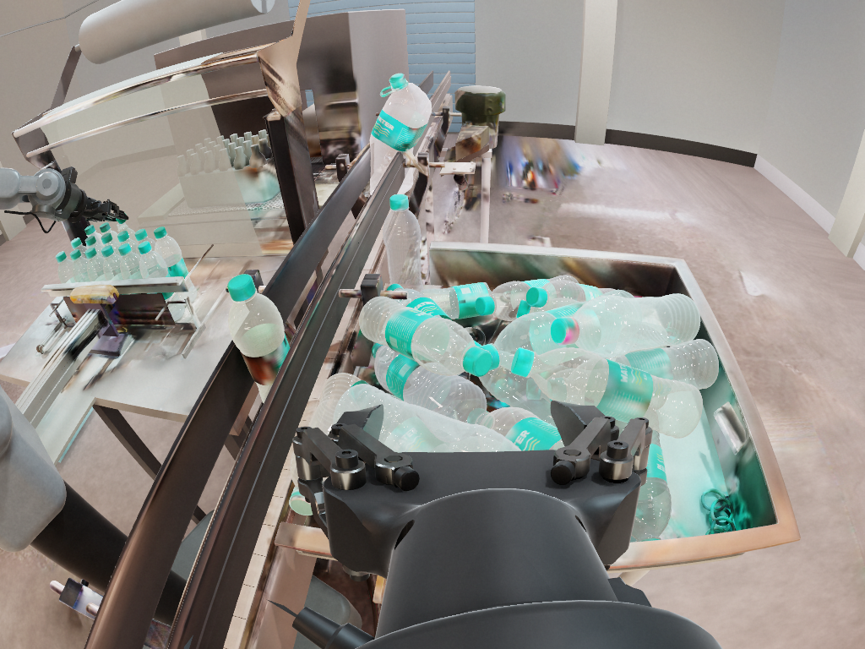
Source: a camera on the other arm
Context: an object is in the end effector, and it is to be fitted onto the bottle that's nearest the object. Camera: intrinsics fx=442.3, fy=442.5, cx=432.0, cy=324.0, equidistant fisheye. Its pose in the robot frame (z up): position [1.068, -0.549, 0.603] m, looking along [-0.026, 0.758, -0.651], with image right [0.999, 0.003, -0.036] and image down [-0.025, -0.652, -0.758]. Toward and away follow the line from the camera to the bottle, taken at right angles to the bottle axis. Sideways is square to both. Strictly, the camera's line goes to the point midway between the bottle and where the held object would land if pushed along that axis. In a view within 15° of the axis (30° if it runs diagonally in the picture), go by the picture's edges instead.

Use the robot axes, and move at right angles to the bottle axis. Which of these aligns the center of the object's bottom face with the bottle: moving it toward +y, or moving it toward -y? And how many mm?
Hard to tell from this view: probably between 6.0 mm -y and 10.0 mm +y. A closer look or another angle would help.
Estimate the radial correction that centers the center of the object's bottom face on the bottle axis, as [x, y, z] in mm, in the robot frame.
[-13.6, -0.1, 0.0]
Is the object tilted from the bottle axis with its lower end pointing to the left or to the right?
right
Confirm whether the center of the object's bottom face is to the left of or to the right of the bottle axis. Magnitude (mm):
Can't tell exactly from this view: probably between 3.0 mm right and 16.0 mm right. I'd look again from closer, or from another side.
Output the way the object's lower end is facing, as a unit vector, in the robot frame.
[0.01, 0.39, -0.92]
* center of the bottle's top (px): [120, 223]
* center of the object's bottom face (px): [123, 219]
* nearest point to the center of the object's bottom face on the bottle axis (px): [119, 220]
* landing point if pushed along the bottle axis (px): [124, 222]
